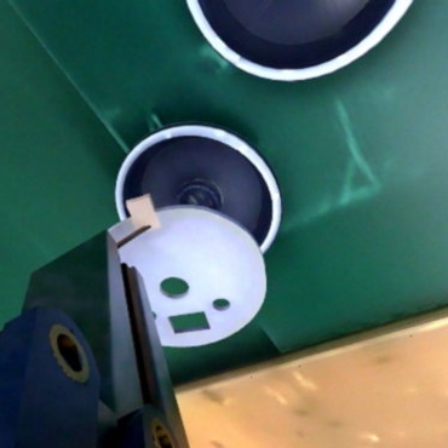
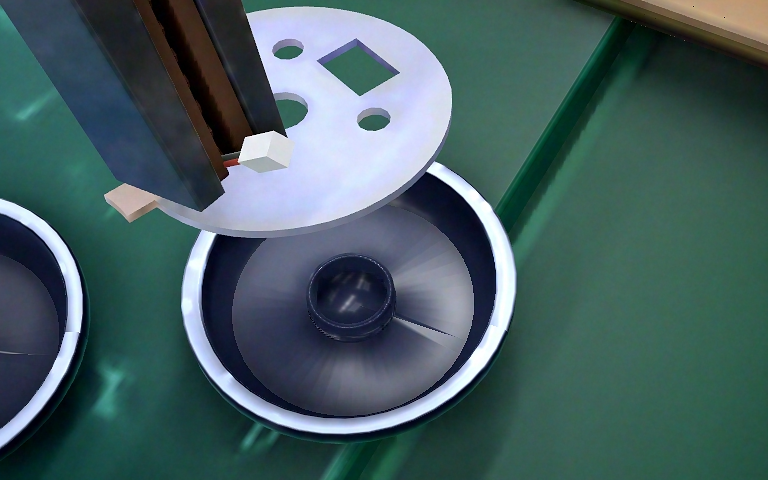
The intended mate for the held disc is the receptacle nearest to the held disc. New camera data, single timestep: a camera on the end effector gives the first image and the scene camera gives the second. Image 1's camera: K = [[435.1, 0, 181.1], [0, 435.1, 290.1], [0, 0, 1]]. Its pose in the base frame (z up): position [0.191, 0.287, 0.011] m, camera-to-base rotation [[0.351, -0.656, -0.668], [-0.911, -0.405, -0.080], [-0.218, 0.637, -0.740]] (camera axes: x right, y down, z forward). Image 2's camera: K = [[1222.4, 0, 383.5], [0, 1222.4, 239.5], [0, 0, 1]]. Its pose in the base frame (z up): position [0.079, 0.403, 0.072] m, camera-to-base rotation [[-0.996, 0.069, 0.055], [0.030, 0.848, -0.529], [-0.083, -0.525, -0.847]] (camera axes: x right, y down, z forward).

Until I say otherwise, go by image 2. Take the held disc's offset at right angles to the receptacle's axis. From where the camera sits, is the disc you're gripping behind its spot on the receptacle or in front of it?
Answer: Behind

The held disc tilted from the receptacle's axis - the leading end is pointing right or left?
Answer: left

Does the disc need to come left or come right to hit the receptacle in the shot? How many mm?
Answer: Right, 6.3 mm

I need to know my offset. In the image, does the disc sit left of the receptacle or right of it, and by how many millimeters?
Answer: Left of it, 6.3 mm

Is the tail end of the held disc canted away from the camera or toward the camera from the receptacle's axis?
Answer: away
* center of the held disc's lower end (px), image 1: (171, 280)
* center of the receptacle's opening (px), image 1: (195, 210)
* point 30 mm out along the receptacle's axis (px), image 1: (178, 254)
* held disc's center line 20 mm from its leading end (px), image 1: (164, 331)
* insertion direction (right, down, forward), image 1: [0.22, -0.64, 0.74]
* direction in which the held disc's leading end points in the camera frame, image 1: [0.08, -0.70, 0.71]
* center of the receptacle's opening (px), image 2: (347, 279)
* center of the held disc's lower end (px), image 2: (273, 124)
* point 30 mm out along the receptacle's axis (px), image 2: (328, 195)
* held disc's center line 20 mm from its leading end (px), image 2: (255, 29)
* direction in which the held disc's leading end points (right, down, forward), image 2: [0.07, 0.65, 0.75]
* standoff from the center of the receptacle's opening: 51.0 mm
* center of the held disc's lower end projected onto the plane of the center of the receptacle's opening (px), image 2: (314, 279)
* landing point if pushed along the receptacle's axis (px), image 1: (202, 197)
